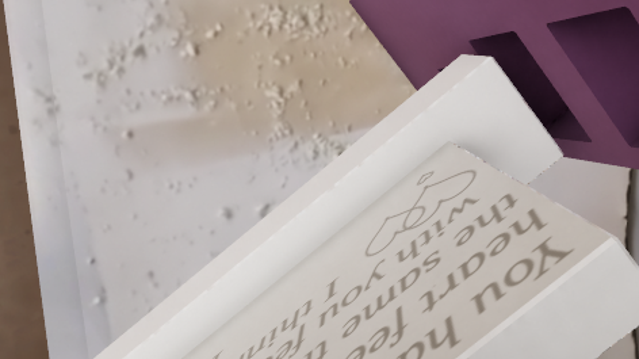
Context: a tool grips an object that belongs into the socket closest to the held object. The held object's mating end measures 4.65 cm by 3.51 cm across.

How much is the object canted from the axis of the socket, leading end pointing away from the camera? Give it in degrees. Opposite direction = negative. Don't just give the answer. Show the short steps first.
If it were straight, the object would be seen about 70° from end-on
It's seen about 77° from end-on
Its rear end leans 77 - 70 = 7° further from the camera, so its leading end points nearer to the camera
Final answer: -7

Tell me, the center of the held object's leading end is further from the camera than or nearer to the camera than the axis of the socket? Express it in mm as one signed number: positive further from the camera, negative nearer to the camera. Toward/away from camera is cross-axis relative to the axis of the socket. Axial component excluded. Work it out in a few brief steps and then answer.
Leading end at x=511, y=101, socket at x=527, y=88
Gap along the axis ≈ 6.5 mm
Pushed straight in, it lands at x=524, y=90
Its miss has a component of 3.5 px further from the camera
Scale that way ≈ 1.03 px/mm
Offset = 3.5 / 1.03 = 3.4 mm
Final answer: 3.4

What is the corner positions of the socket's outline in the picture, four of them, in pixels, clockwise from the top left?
x=467, y=40, x=514, y=30, x=593, y=142, x=537, y=136

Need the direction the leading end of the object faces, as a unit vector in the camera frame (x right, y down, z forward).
[0.77, -0.63, -0.07]
